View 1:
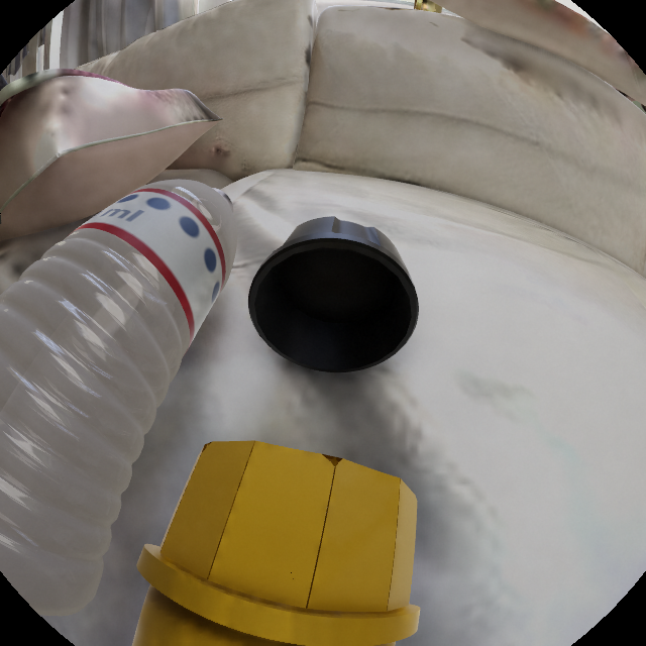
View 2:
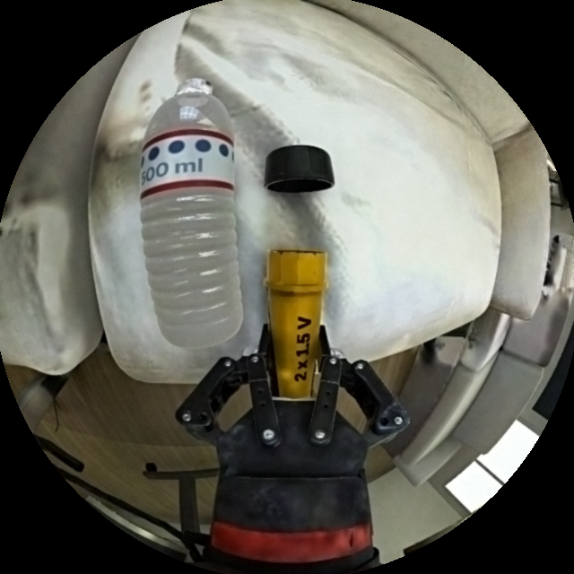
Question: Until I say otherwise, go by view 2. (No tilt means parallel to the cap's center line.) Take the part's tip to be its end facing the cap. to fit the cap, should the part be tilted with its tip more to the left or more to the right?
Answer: left
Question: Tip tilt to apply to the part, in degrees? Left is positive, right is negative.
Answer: +4°
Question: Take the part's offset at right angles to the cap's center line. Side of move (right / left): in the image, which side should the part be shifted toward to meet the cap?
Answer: Right
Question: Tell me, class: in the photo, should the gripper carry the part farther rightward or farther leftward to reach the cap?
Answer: It should carry it farther rightward.
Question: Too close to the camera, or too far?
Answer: Too far.
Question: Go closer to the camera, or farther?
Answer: Closer.
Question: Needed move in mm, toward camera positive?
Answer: 4.1 mm
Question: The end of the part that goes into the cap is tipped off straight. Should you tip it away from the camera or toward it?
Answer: toward
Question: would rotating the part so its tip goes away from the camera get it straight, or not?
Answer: no
